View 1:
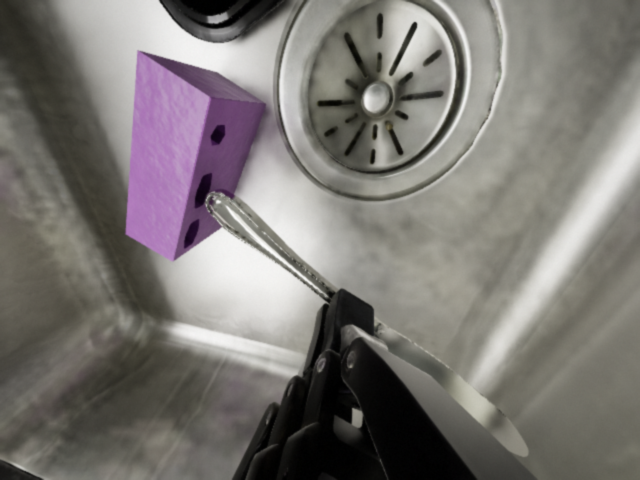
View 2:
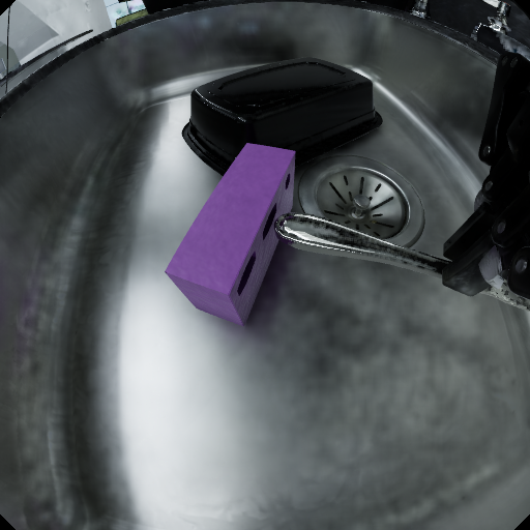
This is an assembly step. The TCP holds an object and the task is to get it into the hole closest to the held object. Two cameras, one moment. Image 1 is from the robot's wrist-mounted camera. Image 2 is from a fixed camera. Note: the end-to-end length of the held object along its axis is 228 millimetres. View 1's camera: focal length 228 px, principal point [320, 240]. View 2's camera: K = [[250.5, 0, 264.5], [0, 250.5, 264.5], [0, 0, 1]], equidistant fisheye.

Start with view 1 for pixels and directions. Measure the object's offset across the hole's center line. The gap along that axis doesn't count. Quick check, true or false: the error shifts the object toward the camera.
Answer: False
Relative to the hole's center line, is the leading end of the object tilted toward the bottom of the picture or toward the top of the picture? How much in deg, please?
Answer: up, 7°
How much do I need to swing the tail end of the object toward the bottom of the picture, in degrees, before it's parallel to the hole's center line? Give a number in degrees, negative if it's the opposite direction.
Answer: -7
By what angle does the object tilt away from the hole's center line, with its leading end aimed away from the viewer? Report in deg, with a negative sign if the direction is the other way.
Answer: 4
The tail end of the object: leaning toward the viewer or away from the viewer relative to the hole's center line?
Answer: toward
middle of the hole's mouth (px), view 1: [203, 191]
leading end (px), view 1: [208, 195]
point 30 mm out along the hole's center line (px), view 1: [249, 219]
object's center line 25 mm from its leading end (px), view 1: [242, 222]
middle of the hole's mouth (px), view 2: [270, 221]
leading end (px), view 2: [275, 224]
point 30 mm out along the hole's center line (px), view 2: [323, 235]
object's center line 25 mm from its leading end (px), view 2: [320, 234]
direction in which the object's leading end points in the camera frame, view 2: [-0.90, -0.26, 0.34]
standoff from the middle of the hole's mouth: 3 mm
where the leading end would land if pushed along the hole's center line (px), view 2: [269, 222]
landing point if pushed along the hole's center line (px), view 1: [203, 192]
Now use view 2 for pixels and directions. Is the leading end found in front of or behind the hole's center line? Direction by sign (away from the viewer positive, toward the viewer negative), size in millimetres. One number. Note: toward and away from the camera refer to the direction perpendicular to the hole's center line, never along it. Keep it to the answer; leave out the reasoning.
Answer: 0
